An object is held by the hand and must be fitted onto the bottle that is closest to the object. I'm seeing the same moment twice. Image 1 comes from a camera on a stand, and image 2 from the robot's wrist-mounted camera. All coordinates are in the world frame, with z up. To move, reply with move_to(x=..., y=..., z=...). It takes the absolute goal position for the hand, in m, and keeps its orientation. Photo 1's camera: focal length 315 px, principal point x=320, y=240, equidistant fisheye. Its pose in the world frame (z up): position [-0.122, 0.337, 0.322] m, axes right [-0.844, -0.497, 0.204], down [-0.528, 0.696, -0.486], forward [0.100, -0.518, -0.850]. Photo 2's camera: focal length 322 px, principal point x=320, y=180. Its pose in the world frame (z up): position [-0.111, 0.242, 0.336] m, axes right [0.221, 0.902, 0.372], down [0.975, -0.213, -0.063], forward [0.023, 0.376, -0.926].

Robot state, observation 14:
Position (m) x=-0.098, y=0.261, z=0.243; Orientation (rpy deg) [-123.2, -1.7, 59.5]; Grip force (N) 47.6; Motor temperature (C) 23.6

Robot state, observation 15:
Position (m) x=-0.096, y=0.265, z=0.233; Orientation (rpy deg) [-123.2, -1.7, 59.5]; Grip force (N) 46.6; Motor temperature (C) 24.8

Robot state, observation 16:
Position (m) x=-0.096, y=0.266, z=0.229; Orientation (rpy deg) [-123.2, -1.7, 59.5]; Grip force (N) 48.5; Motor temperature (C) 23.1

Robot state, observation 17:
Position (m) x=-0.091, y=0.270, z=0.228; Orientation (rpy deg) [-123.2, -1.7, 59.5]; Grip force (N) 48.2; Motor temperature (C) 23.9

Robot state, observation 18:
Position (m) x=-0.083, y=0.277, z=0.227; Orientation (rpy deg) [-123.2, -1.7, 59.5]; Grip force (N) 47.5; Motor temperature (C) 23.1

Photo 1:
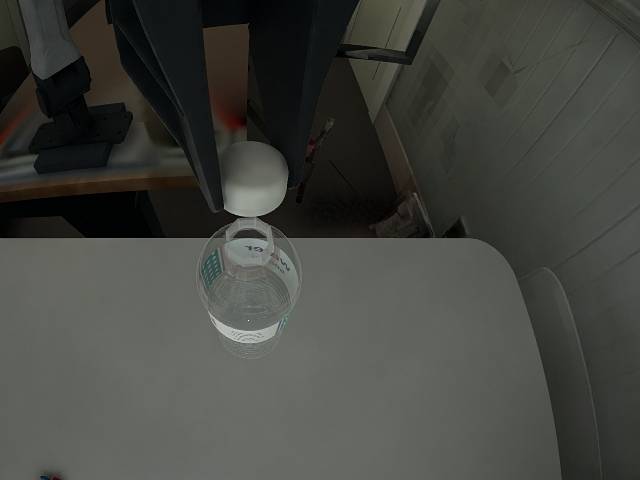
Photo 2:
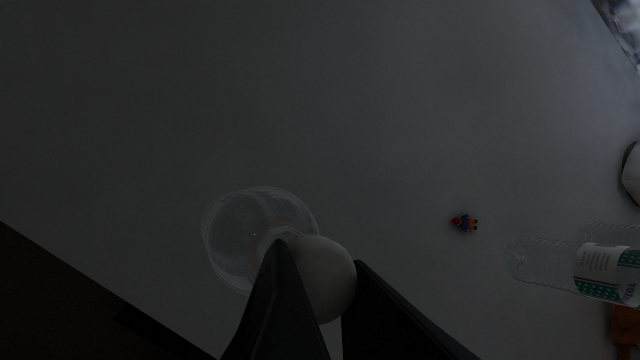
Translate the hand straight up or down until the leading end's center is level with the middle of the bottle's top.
move_to(x=-0.083, y=0.277, z=0.194)

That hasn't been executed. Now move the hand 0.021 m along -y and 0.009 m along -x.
move_to(x=-0.092, y=0.256, z=0.227)

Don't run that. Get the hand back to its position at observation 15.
move_to(x=-0.096, y=0.265, z=0.233)

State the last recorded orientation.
[-123.2, -1.7, 59.5]
